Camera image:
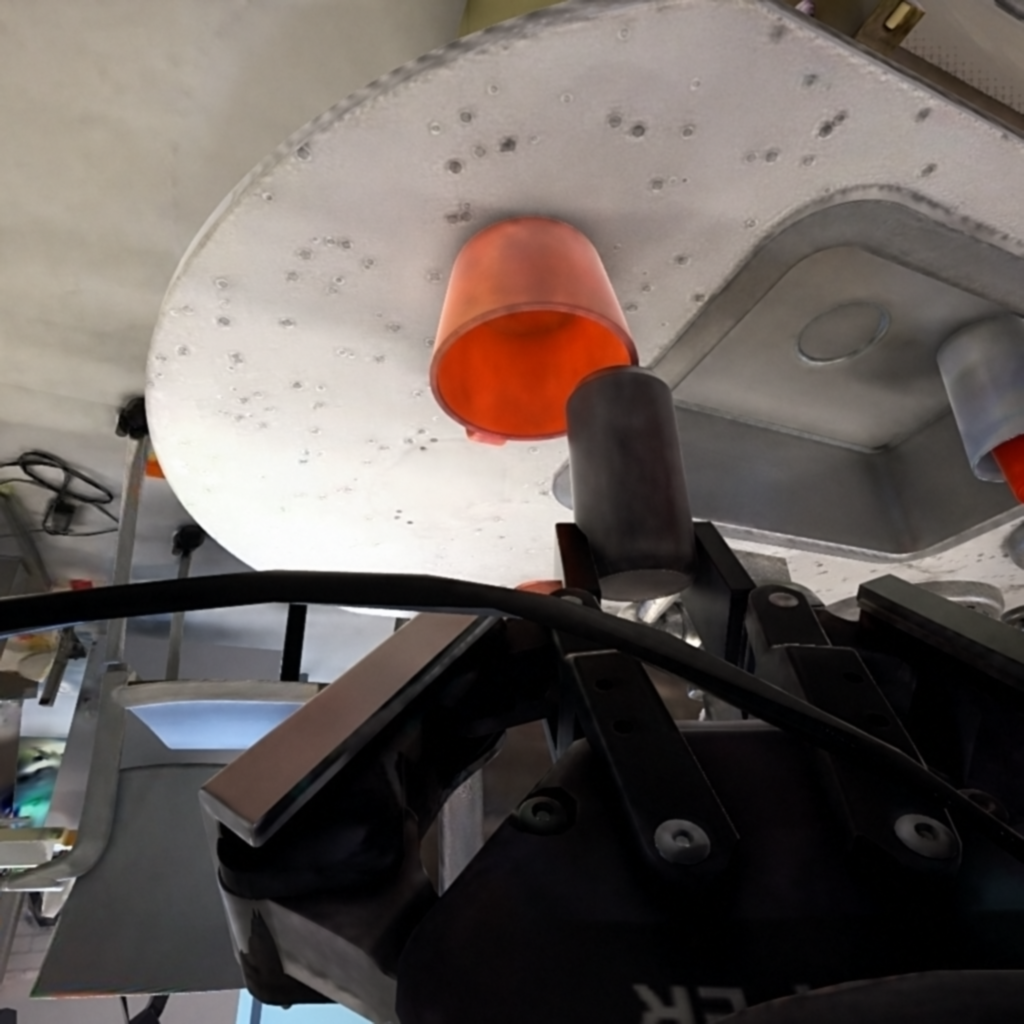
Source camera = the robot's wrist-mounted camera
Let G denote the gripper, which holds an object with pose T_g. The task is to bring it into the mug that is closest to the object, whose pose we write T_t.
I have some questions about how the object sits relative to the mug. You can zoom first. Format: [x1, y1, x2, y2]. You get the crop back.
[280, 160, 910, 790]
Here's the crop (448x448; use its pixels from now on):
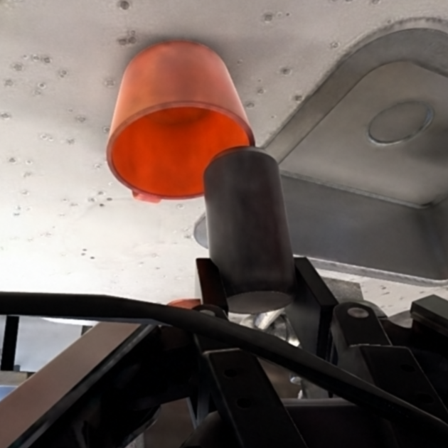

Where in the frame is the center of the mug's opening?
(180, 158)

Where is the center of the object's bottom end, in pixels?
(239, 164)

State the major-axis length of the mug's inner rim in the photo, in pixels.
138

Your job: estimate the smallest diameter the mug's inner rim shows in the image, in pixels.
89

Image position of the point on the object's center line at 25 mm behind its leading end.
(246, 223)

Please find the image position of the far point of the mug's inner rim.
(188, 197)

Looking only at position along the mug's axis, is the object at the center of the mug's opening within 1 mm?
No

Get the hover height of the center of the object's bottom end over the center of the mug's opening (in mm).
5.9

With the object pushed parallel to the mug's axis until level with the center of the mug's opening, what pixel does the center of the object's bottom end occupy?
(237, 152)

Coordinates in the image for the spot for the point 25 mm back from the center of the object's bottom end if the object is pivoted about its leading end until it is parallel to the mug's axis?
(247, 221)

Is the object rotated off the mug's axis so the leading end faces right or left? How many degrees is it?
1° right

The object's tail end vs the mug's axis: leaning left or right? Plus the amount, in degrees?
1° left

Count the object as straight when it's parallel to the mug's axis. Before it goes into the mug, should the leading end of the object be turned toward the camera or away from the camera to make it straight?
away
